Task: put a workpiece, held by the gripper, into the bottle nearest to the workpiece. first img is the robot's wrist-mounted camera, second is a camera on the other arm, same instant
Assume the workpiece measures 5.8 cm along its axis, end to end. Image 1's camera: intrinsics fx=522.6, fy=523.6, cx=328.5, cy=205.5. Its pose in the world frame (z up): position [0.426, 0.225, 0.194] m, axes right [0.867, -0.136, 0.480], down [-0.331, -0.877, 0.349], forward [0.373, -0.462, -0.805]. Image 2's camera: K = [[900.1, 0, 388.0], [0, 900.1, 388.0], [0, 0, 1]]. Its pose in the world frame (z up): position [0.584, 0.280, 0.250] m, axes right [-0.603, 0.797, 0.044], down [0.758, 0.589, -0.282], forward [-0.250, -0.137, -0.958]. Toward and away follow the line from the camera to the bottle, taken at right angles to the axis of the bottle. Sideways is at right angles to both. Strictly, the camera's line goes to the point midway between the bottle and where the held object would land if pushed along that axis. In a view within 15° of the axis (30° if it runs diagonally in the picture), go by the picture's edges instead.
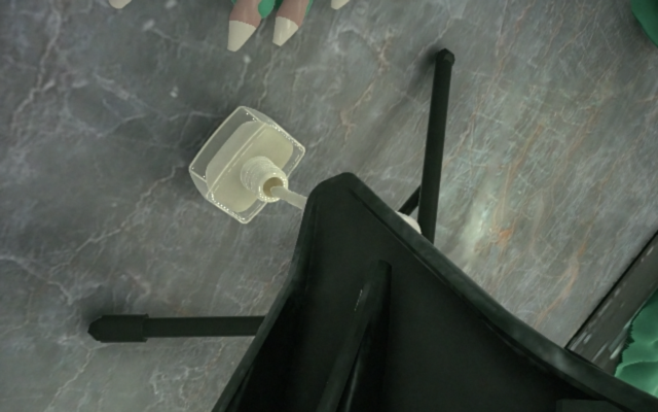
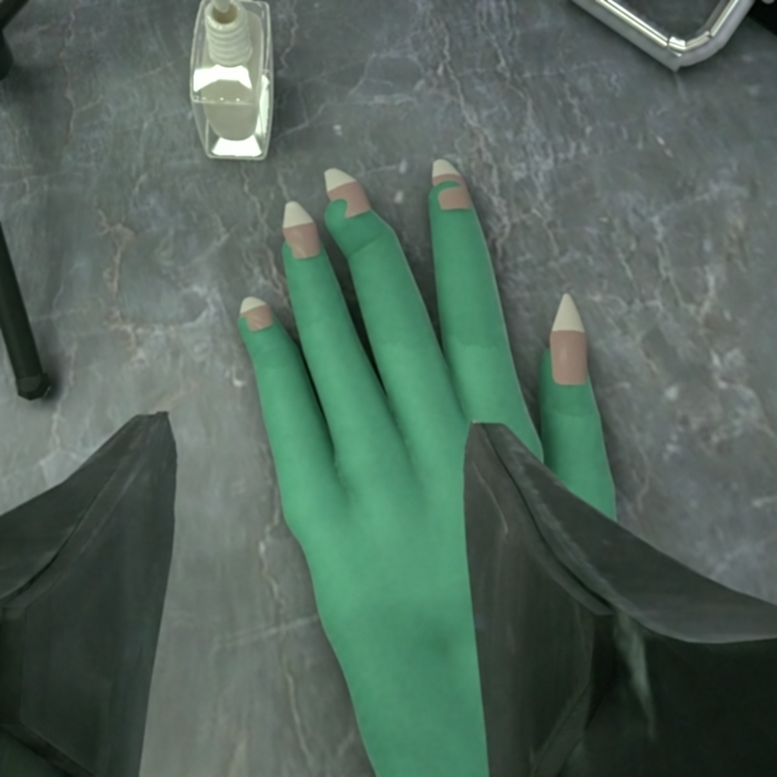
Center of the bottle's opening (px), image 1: (273, 187)
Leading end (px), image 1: (273, 189)
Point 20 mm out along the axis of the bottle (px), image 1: (299, 209)
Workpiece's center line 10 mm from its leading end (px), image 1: (290, 197)
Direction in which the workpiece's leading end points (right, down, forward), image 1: [-0.60, -0.27, 0.75]
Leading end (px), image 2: (224, 8)
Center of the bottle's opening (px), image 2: (224, 12)
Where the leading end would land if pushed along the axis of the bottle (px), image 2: (225, 11)
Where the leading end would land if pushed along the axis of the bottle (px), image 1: (272, 187)
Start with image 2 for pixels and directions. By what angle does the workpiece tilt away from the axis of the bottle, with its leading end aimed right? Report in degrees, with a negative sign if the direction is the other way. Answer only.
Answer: 5
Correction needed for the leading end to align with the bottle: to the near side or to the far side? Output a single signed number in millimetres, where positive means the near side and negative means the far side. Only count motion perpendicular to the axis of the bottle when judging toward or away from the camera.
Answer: 0.3
